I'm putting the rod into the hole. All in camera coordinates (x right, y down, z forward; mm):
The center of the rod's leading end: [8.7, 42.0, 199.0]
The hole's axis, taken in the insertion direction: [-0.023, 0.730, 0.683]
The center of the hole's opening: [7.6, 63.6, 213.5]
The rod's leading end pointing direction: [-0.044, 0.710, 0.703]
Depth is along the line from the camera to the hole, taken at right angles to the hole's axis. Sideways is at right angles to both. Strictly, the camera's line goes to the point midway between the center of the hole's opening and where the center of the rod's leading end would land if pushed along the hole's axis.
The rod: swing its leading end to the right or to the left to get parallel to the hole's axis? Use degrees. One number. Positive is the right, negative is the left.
1

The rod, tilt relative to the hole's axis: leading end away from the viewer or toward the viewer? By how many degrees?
Away, 1°

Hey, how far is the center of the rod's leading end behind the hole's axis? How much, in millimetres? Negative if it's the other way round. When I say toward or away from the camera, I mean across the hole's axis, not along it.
4.2
